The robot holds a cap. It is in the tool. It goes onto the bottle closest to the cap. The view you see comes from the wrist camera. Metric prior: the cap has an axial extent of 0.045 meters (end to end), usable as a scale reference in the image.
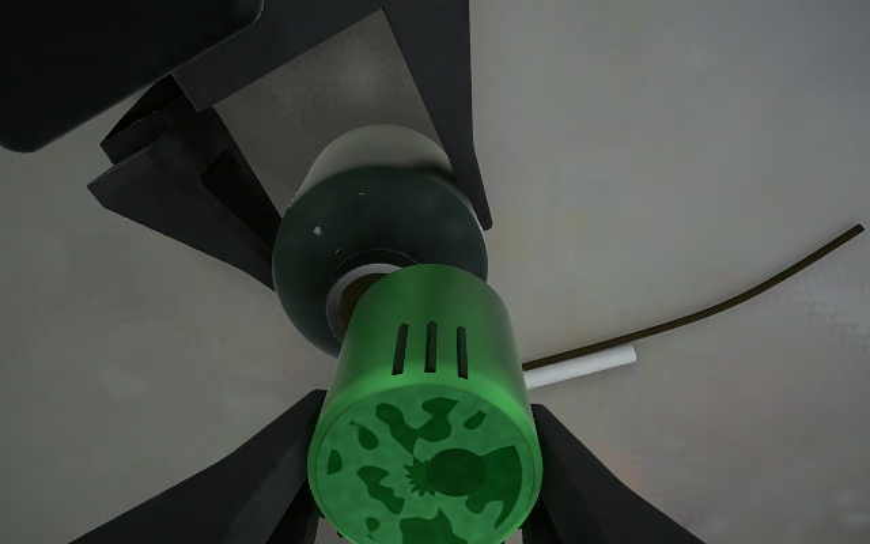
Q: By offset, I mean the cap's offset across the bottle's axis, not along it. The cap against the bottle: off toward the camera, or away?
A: away
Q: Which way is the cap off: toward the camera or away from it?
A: Away from the camera, 0.8 mm.
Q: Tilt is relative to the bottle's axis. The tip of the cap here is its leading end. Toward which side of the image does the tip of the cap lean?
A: Right
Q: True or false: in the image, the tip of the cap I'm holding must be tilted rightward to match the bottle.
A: False
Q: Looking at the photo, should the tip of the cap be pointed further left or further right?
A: It should be pointed further left.
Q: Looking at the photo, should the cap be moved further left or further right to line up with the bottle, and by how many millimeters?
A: Further left, 11.7 mm
